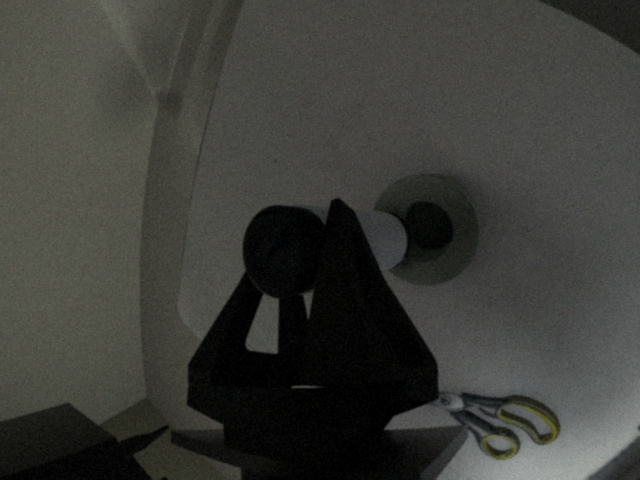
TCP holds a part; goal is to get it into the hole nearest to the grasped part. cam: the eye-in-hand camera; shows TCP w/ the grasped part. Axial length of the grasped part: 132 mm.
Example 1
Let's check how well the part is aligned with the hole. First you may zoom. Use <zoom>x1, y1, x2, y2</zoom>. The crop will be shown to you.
<zoom>210, 140, 490, 420</zoom>
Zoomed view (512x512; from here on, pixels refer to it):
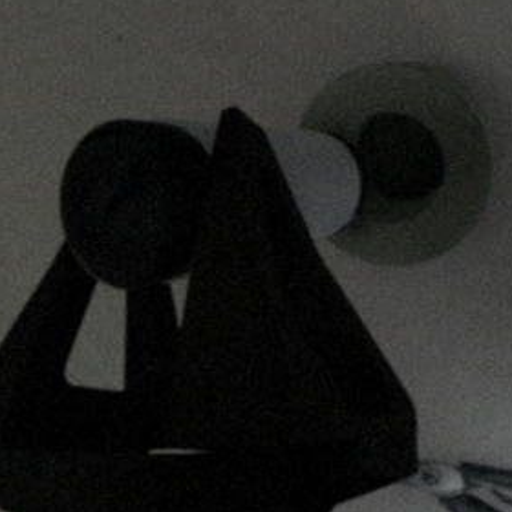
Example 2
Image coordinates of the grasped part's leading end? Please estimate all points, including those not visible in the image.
(318, 184)
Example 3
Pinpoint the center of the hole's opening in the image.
(388, 168)
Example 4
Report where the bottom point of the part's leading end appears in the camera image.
(312, 237)
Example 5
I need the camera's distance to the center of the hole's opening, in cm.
22.9 cm
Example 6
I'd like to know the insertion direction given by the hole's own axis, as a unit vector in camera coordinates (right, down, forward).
[0.50, -0.22, 0.84]
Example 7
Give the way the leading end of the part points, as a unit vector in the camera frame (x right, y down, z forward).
[0.53, -0.04, 0.85]
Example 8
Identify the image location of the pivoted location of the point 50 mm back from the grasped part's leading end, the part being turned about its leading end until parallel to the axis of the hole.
(269, 217)
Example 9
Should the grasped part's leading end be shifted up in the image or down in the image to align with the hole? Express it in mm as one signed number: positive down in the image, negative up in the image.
-9
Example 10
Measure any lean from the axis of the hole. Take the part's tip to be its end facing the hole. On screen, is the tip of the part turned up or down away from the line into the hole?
down
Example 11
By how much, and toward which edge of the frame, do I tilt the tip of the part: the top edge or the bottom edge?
10° toward the top edge
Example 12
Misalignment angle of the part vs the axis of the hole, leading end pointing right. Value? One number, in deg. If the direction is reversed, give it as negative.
2
